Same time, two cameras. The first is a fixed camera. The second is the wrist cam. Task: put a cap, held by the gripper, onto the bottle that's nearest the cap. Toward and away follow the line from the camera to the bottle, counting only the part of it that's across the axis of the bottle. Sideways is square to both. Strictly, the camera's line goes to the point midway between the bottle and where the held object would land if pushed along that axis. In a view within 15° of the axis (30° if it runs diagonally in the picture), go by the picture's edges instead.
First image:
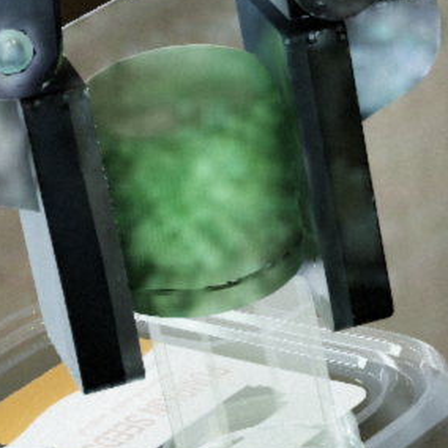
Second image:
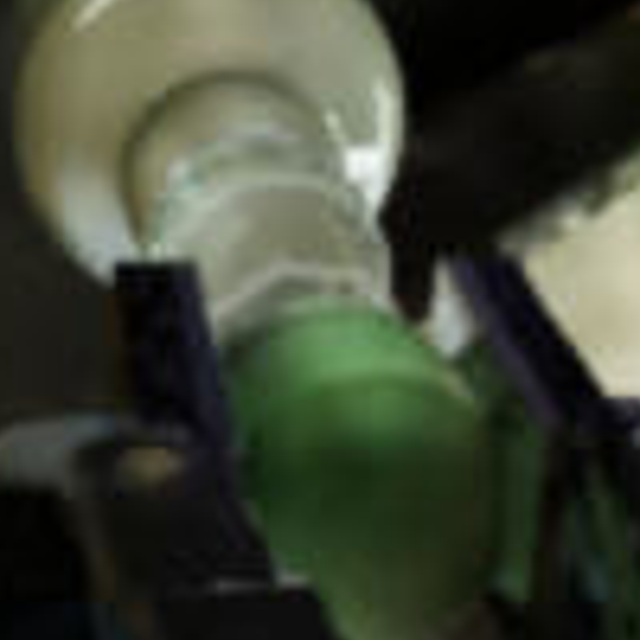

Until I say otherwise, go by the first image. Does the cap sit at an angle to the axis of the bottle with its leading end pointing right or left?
left

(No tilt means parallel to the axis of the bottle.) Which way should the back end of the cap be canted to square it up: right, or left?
It should be canted left.

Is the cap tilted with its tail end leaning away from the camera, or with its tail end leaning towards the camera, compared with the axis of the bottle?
towards

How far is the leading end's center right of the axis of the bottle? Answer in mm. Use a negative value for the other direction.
-2

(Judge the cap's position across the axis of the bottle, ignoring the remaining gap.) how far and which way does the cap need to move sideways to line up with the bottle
2 mm right

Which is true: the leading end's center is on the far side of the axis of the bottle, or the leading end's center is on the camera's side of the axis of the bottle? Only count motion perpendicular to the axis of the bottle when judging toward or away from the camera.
far side

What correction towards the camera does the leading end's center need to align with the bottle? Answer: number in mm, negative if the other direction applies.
+4
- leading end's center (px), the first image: [201, 261]
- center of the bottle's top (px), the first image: [229, 307]
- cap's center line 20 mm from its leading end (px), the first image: [176, 113]
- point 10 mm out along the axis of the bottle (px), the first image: [212, 230]
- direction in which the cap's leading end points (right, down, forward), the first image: [0.10, 0.86, 0.50]
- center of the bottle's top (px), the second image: [301, 361]
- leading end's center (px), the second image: [320, 429]
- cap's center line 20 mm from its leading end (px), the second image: [360, 514]
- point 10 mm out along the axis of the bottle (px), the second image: [320, 412]
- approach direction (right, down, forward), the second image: [0.00, -0.31, 0.95]
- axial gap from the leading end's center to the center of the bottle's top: 5 mm
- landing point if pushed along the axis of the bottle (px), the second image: [312, 405]
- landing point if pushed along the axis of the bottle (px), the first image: [209, 296]
